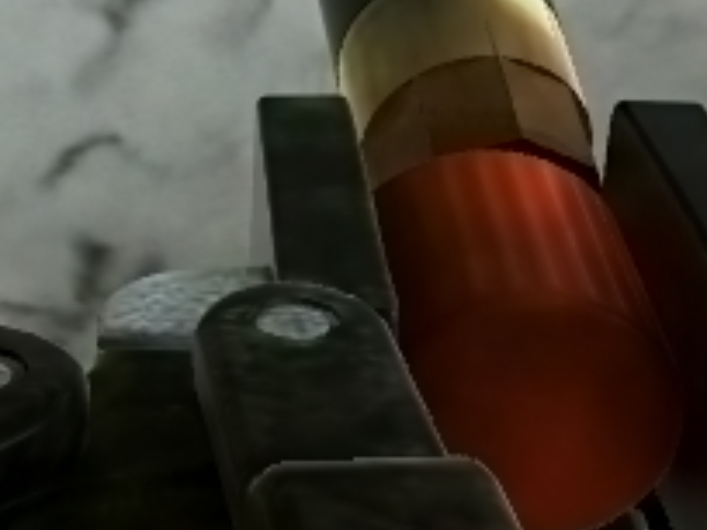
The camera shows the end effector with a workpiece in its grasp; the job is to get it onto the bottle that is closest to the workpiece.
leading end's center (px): (477, 271)
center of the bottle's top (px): (499, 230)
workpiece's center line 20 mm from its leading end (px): (523, 439)
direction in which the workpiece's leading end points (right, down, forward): [-0.04, -0.53, 0.85]
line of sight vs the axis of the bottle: 41°
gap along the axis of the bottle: 9.5 mm
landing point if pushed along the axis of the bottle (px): (458, 196)
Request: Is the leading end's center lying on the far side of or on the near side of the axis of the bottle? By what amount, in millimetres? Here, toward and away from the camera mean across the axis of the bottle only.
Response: near side, 4.6 mm
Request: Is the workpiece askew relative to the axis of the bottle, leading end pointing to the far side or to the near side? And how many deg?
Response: far side, 4°
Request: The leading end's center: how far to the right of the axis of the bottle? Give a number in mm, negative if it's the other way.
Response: -2.5
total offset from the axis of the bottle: 5.2 mm
